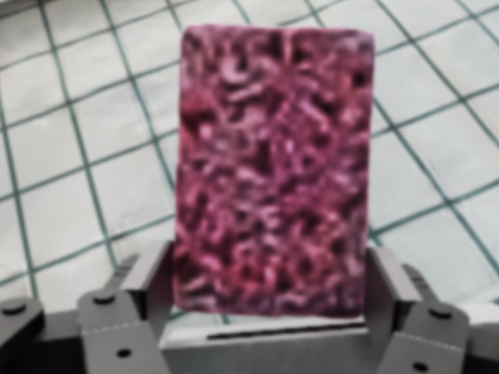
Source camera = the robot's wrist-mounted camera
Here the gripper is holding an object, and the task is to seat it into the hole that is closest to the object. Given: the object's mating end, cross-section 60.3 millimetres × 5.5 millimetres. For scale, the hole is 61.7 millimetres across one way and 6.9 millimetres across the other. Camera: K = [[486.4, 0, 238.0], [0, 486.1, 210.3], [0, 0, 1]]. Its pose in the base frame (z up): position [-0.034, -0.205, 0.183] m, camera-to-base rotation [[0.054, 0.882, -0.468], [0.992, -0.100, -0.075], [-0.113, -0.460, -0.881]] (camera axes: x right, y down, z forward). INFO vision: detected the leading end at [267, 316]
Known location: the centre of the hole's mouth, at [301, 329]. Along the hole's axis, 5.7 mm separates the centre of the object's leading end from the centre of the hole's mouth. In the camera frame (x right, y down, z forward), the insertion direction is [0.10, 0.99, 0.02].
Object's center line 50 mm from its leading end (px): [272, 157]
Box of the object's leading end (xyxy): [178, 311, 361, 321]
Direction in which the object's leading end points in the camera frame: [-0.03, 1.00, 0.00]
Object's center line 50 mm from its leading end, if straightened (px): [251, 157]
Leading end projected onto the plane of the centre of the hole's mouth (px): [269, 334]
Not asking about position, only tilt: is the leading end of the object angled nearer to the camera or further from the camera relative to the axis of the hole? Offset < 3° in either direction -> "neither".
neither
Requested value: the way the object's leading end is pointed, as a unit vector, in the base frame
[0.88, -0.13, -0.46]
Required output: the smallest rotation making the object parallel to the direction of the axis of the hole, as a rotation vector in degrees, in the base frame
[4, 1, 7]
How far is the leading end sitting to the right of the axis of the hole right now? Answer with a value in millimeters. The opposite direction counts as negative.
-10.2
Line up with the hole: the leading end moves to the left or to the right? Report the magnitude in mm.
Right, 10.2 mm
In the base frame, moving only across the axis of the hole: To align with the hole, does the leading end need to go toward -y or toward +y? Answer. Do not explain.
+y
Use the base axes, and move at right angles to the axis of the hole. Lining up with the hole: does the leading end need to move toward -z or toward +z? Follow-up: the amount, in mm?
Hard to tell from this view: probably between 6.0 mm -z and 5.0 mm +z. A closer look or another angle would help.
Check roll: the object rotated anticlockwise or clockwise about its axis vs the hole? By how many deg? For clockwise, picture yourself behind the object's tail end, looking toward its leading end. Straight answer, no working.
Anticlockwise, 1°
